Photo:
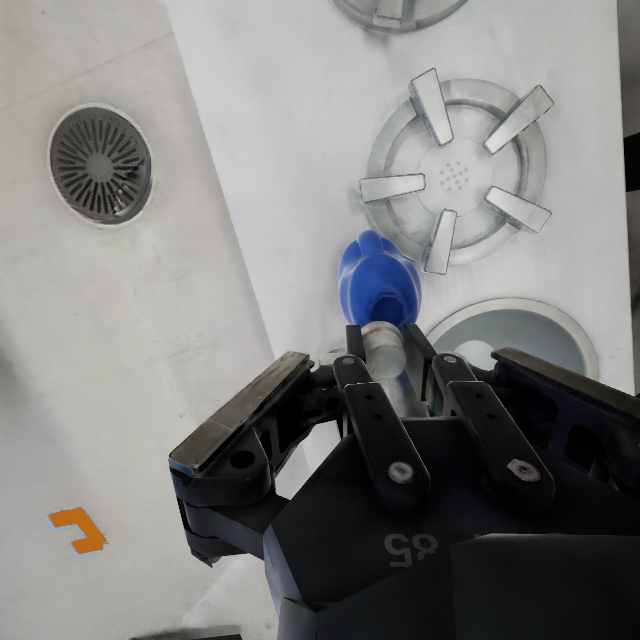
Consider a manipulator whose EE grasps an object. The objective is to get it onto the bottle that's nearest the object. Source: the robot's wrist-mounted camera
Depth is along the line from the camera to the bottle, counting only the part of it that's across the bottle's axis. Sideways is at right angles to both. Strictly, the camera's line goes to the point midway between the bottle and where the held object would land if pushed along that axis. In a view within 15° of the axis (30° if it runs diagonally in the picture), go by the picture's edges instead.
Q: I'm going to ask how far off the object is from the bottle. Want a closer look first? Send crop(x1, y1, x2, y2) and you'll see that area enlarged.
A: crop(280, 250, 440, 410)
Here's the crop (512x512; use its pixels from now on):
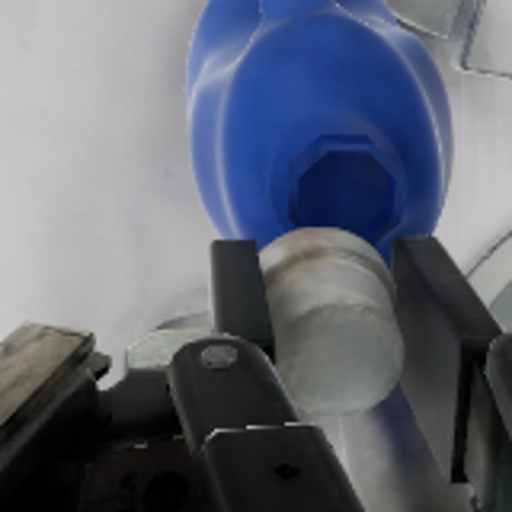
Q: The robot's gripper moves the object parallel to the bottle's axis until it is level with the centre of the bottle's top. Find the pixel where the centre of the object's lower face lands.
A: (313, 289)
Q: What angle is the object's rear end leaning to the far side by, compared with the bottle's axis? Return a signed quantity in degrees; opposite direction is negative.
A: 6
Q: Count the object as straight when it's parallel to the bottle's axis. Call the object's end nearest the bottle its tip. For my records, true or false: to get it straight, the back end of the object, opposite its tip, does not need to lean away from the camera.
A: True
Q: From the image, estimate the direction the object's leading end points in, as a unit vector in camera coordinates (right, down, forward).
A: [0.02, -0.34, 0.94]
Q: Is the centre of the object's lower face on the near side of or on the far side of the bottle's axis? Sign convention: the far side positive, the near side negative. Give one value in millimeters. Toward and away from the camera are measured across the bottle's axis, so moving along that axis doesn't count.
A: 12.7
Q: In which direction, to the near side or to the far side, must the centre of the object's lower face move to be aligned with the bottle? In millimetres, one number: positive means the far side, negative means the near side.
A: -12.7
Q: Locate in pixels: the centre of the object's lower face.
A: (315, 295)
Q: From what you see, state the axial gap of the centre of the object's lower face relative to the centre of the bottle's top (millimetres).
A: 3.4 mm
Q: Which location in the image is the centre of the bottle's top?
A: (346, 198)
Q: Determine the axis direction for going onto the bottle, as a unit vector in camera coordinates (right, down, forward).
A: [0.08, -0.25, 0.96]
